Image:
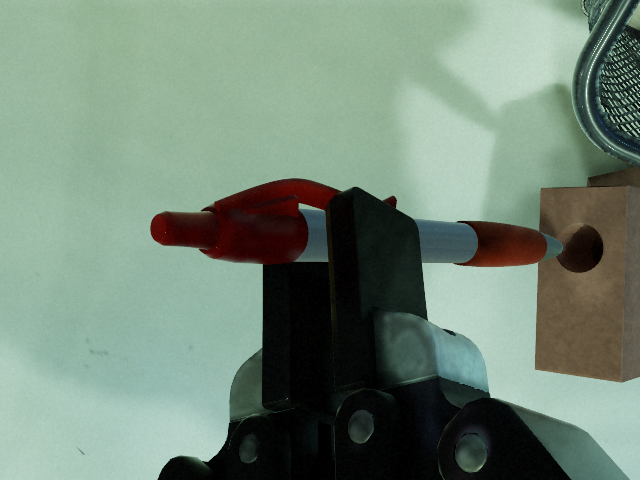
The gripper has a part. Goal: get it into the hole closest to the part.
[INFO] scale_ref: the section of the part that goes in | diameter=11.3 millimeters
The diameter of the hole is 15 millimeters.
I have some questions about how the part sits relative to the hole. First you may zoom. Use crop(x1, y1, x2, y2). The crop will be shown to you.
crop(500, 200, 640, 340)
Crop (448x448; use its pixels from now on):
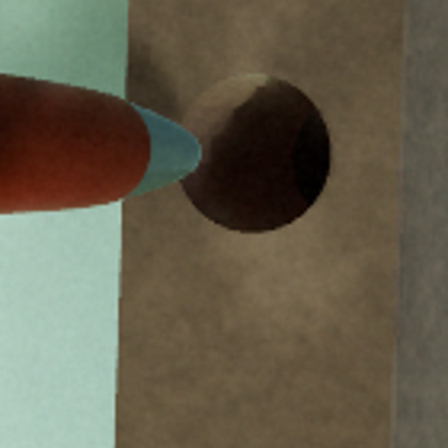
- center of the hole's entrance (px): (251, 153)
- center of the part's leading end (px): (180, 153)
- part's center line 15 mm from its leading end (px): (109, 149)
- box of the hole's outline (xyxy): [175, 74, 331, 232]
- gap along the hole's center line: 4.4 mm
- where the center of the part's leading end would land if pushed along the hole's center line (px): (200, 154)
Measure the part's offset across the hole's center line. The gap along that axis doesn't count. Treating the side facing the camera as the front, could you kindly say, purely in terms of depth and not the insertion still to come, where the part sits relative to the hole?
Behind it
